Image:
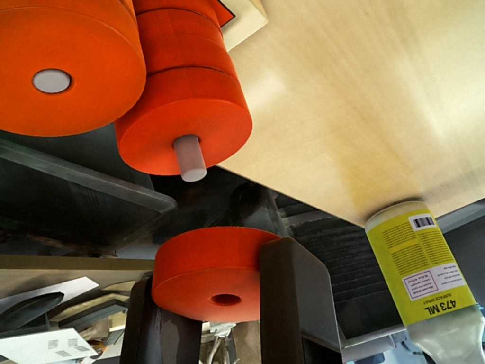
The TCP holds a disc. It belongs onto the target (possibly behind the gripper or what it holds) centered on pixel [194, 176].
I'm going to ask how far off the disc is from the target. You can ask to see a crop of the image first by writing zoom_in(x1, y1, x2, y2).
zoom_in(120, 140, 340, 360)
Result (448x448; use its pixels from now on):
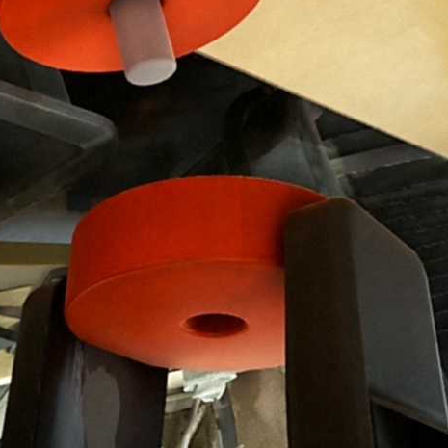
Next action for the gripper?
Swing the disc's rear end 14.2° right and 10.8° farther from the camera, pivoting on its leading end. Shift the disc 2.9 mm left and 7.2 mm closer to the camera. Then slide it straight on.
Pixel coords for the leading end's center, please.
(219,245)
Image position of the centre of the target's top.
(151,74)
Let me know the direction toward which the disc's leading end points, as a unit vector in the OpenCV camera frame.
[-0.01, -0.82, 0.58]
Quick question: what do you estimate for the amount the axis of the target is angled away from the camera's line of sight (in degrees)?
63.2
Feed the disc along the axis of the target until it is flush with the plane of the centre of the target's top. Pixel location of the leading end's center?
(178,91)
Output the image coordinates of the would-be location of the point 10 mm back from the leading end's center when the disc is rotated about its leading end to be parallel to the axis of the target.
(240,323)
